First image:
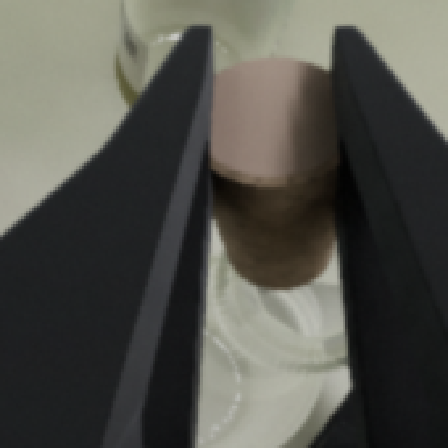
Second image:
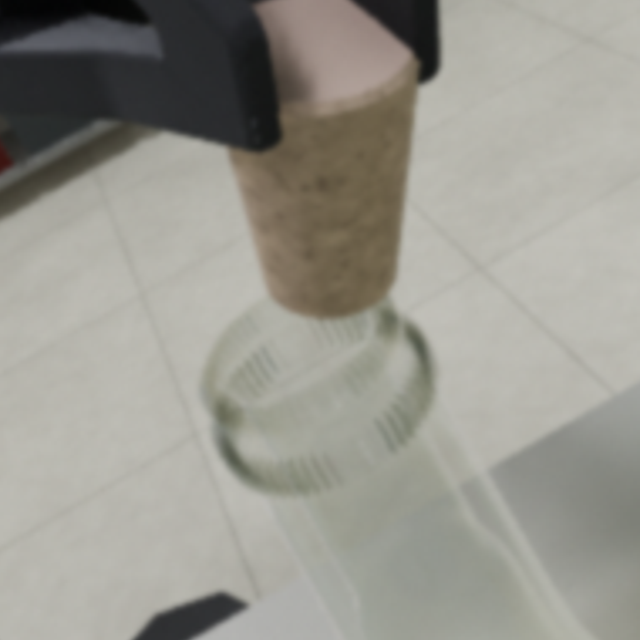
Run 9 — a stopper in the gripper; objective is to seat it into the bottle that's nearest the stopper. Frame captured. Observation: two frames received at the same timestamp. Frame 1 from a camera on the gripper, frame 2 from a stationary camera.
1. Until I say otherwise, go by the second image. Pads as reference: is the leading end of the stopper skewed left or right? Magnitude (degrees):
left, 3 degrees

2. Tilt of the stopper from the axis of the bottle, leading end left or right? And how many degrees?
left, 16 degrees

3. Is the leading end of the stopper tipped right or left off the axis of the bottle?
left

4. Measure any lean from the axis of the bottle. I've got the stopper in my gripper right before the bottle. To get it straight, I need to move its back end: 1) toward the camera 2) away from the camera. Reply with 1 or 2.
2
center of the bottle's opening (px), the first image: (319, 277)
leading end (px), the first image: (280, 248)
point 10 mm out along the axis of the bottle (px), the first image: (335, 265)
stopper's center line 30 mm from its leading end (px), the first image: (273, 130)
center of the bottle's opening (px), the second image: (290, 338)
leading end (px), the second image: (330, 275)
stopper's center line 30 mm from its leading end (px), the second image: (314, 72)
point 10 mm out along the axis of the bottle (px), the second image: (257, 279)
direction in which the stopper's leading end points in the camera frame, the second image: [0.03, 0.70, 0.71]
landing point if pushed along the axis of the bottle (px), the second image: (350, 314)
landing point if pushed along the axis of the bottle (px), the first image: (272, 257)
